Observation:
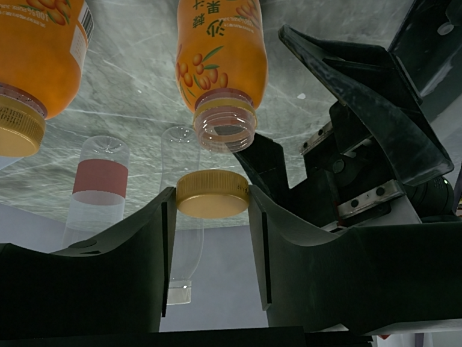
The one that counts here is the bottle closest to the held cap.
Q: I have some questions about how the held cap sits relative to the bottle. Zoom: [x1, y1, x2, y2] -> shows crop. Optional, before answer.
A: [150, 100, 280, 230]
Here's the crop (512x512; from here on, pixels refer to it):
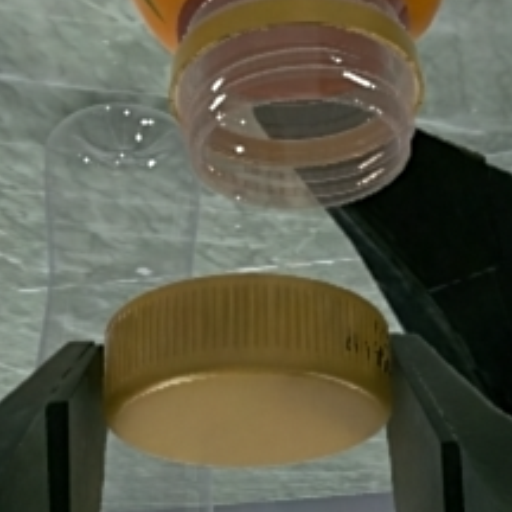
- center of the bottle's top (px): [300, 158]
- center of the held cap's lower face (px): [248, 340]
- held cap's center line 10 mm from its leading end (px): [249, 405]
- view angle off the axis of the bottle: 59°
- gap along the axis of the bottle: 29.7 mm
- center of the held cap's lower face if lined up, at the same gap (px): [309, 336]
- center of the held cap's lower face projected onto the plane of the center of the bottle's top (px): [243, 161]
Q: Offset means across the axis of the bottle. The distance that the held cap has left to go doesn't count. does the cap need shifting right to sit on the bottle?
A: yes
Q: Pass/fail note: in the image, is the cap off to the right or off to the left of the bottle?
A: Off to the left
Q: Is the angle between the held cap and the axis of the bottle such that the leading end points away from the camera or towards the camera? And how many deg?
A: away, 4°
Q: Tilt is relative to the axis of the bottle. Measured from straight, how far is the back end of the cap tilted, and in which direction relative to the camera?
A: 4°, toward the camera
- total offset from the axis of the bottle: 8.8 mm
